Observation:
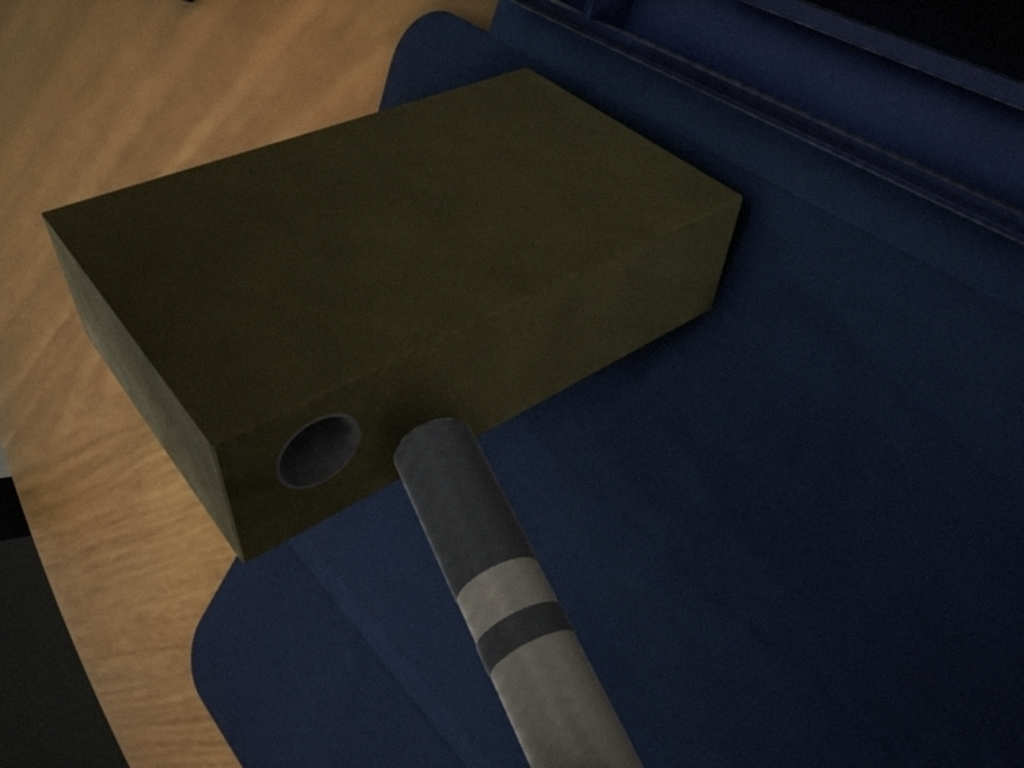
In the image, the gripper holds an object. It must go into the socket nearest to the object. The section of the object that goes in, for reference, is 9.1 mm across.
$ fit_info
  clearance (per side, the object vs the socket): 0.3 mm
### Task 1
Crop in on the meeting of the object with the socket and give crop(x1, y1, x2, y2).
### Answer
crop(110, 190, 620, 700)
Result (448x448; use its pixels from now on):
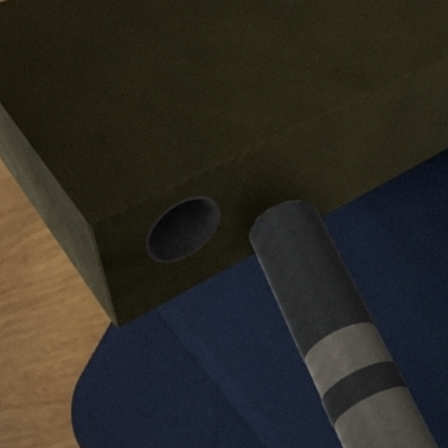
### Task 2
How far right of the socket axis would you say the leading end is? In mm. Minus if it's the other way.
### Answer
9.8
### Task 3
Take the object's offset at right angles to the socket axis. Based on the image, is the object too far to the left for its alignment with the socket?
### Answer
No
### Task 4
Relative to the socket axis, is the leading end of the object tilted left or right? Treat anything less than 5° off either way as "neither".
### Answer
right
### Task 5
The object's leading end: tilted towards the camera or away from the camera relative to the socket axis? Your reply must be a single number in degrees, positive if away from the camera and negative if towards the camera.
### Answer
-2
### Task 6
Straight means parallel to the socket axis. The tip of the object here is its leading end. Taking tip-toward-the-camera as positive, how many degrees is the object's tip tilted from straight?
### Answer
2 degrees
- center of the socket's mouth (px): (184, 230)
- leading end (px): (281, 220)
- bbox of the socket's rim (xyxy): [149, 199, 217, 260]
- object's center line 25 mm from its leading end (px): (367, 399)
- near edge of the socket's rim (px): (166, 212)
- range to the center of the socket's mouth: 10.0 cm
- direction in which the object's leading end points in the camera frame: [-0.42, -0.74, 0.53]
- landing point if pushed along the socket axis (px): (246, 183)
